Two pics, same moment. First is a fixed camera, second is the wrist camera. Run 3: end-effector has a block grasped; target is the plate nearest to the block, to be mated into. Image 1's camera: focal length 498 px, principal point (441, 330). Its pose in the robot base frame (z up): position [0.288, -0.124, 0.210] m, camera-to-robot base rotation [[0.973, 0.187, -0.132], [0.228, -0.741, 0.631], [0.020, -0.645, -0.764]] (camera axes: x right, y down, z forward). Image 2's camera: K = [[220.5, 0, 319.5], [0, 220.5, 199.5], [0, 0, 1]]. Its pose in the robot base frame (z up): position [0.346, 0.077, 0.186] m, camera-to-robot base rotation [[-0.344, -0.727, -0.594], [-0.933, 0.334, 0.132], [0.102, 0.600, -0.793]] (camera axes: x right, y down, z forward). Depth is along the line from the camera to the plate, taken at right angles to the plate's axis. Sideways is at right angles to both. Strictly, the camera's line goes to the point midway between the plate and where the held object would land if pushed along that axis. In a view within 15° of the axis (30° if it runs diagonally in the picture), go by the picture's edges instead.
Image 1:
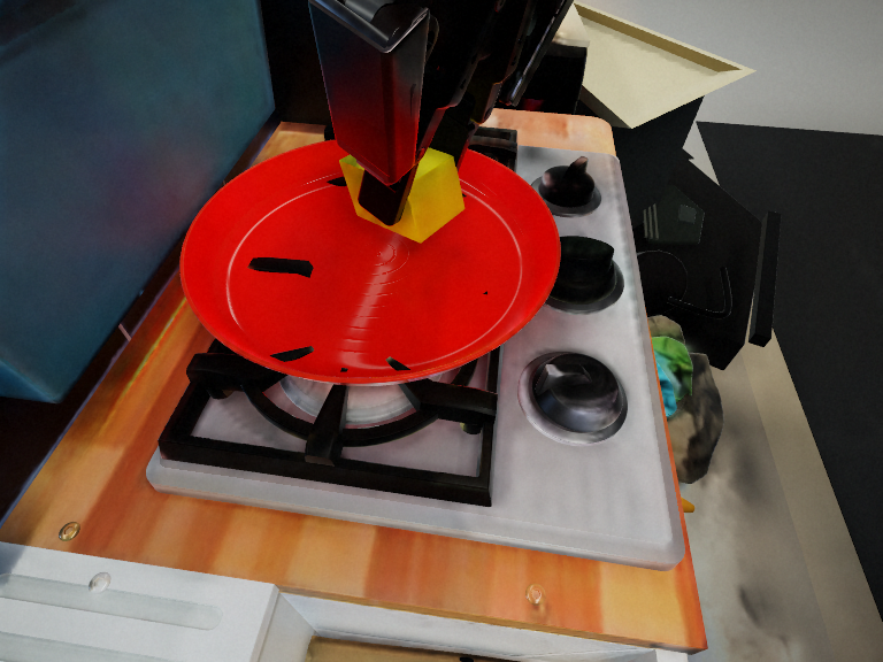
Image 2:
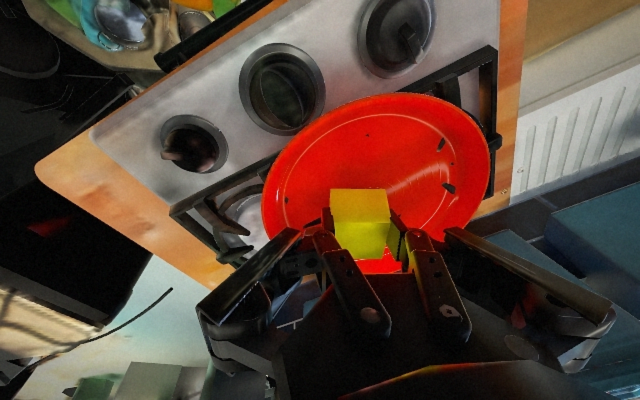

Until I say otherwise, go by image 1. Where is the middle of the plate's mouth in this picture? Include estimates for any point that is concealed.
(375, 229)

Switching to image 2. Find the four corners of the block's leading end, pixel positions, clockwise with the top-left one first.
(330, 188), (385, 188), (376, 227), (328, 226)

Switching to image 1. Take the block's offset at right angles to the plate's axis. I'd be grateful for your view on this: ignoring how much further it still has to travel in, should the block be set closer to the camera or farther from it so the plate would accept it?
closer

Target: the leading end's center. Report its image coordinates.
(411, 212)

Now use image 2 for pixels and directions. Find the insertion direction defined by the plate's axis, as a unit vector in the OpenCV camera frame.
[-0.10, -0.60, 0.79]

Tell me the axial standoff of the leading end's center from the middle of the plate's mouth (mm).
3.0 mm

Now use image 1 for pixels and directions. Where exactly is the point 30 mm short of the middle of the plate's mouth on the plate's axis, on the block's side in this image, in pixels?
(370, 176)

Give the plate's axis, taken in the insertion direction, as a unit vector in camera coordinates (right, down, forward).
[-0.02, 0.64, 0.76]

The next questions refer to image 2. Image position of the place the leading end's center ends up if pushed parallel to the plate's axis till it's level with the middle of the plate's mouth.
(354, 206)

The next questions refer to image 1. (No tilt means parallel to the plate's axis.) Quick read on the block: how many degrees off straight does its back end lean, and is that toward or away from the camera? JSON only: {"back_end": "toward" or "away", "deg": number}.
{"back_end": "away", "deg": 5}

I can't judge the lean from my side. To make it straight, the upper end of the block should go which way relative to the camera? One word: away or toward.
toward

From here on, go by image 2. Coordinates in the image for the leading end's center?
(355, 209)

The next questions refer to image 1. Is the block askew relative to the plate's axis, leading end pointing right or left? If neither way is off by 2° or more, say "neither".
Left

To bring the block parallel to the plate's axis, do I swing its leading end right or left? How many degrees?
Right, 3°

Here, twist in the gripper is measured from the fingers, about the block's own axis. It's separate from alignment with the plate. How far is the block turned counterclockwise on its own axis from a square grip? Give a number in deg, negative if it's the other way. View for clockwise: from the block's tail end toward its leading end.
-1

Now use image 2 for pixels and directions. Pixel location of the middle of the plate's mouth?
(375, 213)

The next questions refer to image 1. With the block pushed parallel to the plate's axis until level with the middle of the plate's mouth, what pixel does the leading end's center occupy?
(411, 217)

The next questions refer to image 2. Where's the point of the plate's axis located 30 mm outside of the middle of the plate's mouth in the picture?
(387, 240)

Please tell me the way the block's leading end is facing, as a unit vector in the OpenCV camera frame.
[0.00, -0.62, 0.79]

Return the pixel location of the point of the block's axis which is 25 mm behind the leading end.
(359, 232)
